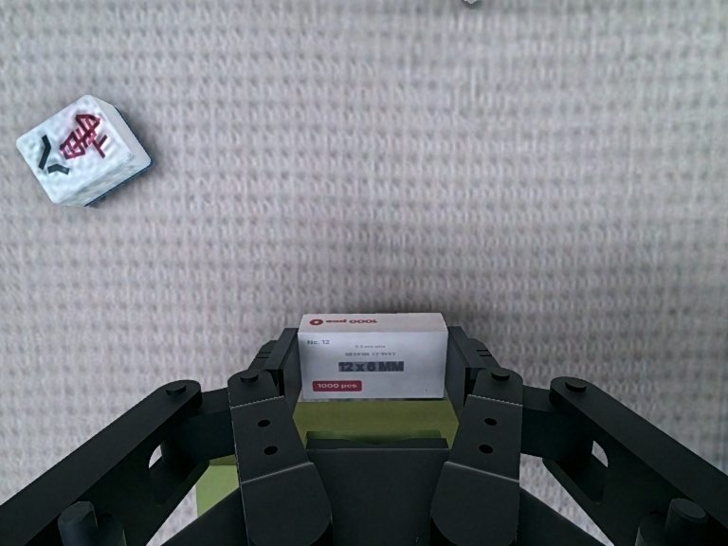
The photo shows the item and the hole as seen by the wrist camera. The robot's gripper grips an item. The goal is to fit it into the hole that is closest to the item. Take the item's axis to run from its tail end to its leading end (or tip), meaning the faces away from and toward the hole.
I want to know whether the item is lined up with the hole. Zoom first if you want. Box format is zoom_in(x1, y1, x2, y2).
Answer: zoom_in(220, 296, 470, 546)
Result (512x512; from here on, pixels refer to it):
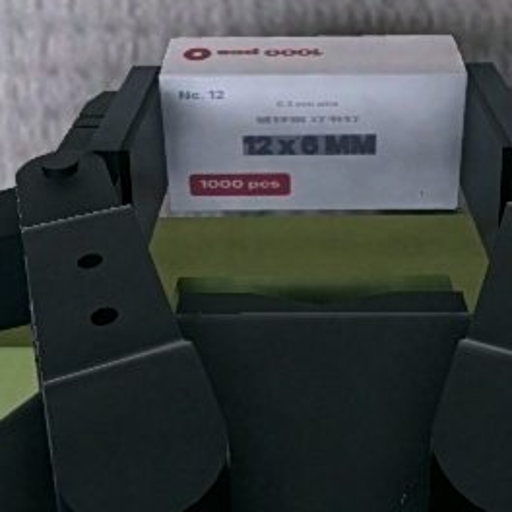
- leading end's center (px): (313, 185)
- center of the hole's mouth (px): (314, 300)
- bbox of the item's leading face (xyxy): [170, 161, 457, 212]
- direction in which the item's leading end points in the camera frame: [0.01, 0.93, 0.37]
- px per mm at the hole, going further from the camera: 2.6
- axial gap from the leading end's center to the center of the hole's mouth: 27.3 mm
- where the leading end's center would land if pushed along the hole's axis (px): (314, 314)
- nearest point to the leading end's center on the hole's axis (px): (312, 175)
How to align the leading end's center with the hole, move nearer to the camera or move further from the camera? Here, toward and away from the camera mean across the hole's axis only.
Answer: further
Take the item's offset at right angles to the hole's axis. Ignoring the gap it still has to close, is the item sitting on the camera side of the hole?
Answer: Yes
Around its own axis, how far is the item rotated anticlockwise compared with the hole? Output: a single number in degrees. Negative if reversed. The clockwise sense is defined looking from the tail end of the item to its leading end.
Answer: 0
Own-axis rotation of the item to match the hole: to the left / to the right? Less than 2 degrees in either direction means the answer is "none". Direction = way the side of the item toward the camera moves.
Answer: none
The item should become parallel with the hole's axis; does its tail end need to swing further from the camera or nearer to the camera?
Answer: further
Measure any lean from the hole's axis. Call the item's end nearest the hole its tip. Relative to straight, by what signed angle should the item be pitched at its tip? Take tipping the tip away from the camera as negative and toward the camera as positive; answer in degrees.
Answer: +15°
